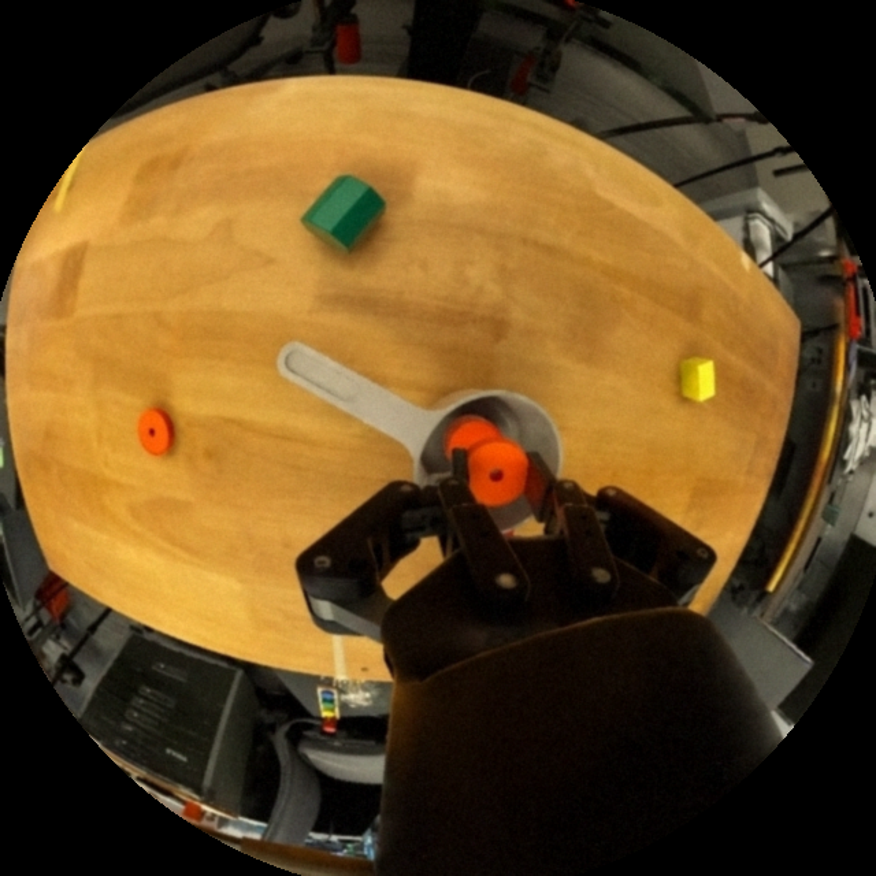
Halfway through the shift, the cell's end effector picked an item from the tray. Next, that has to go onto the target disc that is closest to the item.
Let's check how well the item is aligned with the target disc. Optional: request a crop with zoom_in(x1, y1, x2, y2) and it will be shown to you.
zoom_in(430, 400, 570, 540)
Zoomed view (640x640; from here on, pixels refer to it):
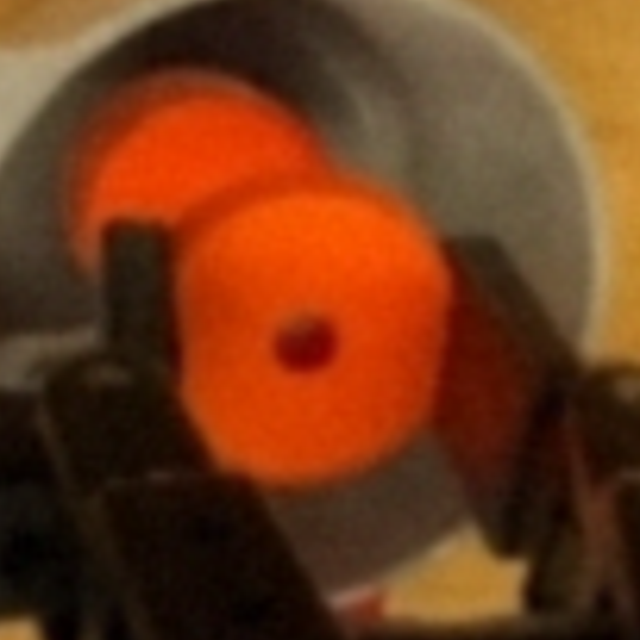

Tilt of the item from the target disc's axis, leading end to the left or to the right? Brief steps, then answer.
Leading end at [291, 309]
10 mm back along its center line: [303, 349]
If it were straight, that would be at [318, 340]
The difference has a component of 13.9 px to the left
At about 8.36 px/mm, that's 13.9 / 8.36 = 1.7 mm
Its tail end leans asin(1.7 / 10) = 10° that way, so its leading end points to the right
Final answer: Right

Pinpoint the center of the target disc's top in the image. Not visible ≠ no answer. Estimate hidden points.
[214, 224]

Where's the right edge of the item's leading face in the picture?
[443, 311]

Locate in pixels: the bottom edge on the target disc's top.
[209, 347]

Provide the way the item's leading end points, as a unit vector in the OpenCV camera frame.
[0.02, -0.36, 0.93]

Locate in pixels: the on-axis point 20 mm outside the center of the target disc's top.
[254, 271]

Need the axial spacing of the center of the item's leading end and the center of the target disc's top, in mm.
34.1 mm

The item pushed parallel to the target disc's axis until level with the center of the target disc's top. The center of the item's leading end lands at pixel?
[217, 224]

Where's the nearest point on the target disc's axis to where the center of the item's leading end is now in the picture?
[288, 309]
